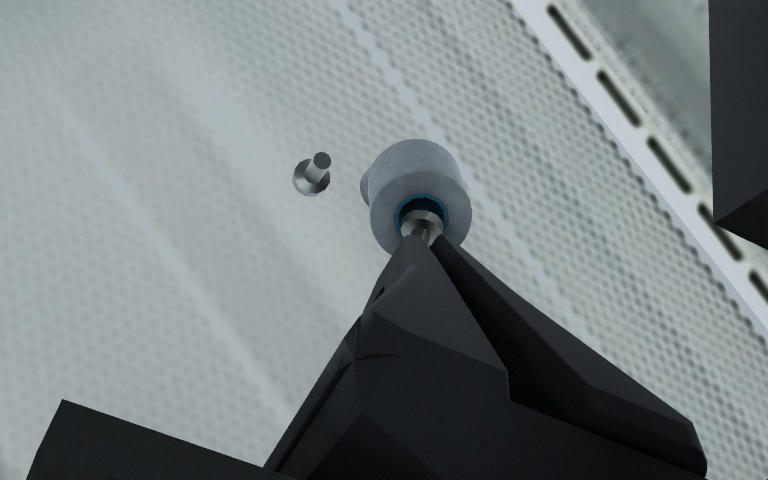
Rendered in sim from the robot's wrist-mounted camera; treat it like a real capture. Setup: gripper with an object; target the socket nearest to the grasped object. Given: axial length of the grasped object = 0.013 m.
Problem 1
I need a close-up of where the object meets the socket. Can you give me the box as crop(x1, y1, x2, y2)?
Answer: crop(370, 160, 470, 260)
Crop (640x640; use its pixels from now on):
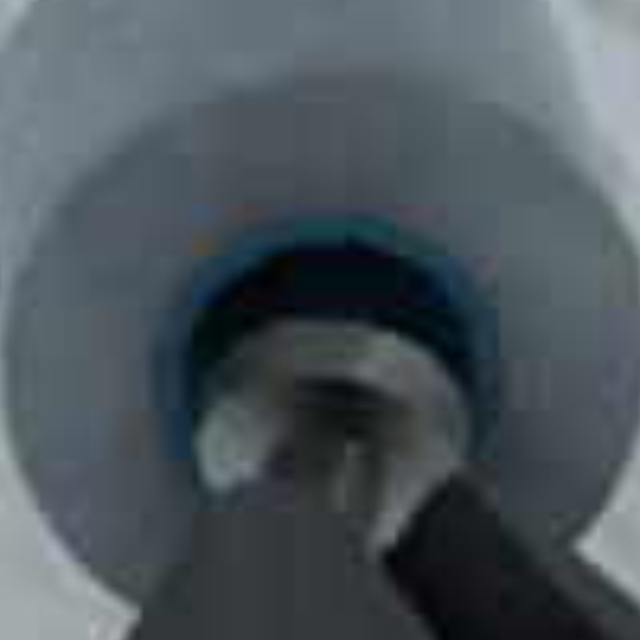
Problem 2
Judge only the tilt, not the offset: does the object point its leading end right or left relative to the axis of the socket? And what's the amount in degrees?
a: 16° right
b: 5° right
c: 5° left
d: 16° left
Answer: a
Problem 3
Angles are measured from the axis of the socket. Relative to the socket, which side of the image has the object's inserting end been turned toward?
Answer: Right
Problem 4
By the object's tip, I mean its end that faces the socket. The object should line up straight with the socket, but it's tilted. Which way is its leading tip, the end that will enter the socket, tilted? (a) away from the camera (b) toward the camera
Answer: b
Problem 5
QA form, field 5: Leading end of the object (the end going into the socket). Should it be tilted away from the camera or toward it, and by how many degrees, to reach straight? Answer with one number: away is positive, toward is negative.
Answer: 22°
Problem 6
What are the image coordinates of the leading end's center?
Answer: x=337, y=409
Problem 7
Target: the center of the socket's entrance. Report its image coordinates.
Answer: x=328, y=376
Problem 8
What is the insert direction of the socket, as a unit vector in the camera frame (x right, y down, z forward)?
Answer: [-0.04, -0.44, 0.90]
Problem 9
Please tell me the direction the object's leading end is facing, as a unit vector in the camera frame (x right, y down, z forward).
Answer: [0.16, -0.76, 0.63]
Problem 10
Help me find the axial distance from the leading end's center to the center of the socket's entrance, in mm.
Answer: 2
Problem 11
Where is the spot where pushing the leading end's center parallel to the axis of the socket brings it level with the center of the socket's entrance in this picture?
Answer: x=332, y=381
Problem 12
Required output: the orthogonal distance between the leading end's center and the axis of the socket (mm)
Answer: 0
